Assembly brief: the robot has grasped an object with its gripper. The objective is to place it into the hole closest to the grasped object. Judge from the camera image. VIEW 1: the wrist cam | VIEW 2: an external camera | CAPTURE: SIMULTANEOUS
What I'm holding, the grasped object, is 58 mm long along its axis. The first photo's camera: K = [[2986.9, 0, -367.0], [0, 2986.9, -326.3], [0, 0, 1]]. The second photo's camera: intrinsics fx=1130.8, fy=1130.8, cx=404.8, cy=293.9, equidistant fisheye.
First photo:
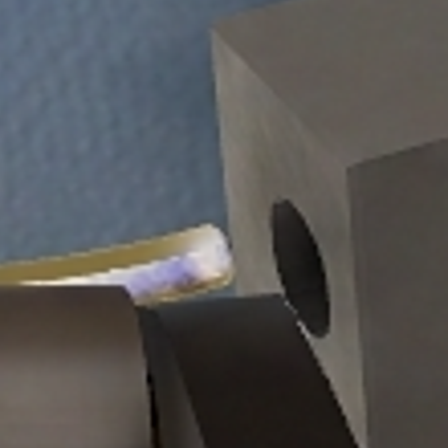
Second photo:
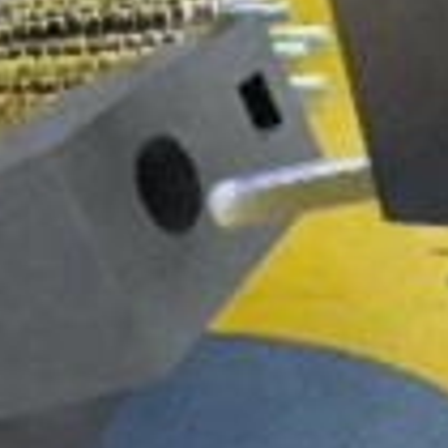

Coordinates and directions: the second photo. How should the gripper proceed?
Tilt the object's tail end 6 degrees up in the image and 5 degrees farther from the camera, pivoting on its leading end. Move the object 3 mm up in the image. Then slide it straight in.
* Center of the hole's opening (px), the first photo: (299, 267)
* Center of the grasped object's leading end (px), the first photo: (229, 254)
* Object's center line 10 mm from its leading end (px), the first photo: (55, 276)
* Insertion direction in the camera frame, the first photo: [0.96, -0.23, 0.17]
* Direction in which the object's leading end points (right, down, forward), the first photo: [0.99, -0.10, 0.13]
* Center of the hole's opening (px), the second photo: (170, 184)
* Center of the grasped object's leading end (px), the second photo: (218, 206)
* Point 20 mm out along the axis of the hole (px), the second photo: (419, 99)
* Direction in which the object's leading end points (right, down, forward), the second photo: [-0.88, 0.10, 0.46]
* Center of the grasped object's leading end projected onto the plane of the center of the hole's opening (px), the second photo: (184, 217)
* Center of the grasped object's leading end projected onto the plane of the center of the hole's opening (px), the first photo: (278, 240)
